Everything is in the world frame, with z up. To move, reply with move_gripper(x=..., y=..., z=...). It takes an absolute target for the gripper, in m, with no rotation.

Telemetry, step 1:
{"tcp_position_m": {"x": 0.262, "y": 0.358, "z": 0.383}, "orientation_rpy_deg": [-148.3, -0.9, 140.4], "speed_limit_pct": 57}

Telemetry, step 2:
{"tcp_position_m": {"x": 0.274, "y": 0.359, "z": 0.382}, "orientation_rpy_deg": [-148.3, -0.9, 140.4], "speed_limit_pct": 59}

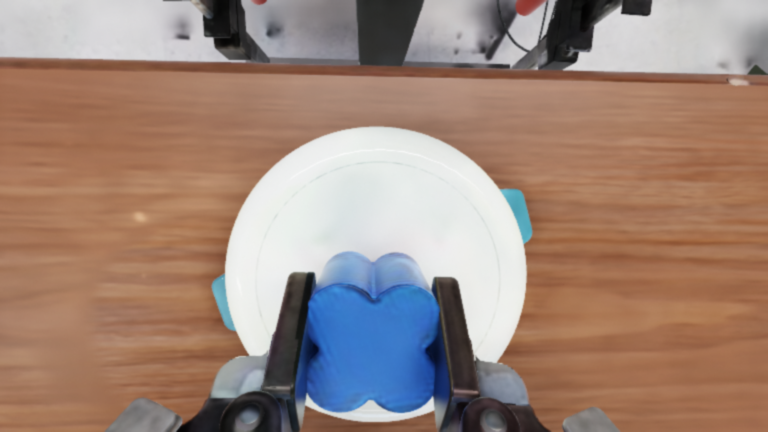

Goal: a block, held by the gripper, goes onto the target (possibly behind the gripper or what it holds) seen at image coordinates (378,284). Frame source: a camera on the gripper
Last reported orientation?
[-148.3, -0.9, 140.4]
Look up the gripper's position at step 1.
{"x": 0.262, "y": 0.358, "z": 0.383}
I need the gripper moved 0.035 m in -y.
move_gripper(x=0.274, y=0.324, z=0.382)
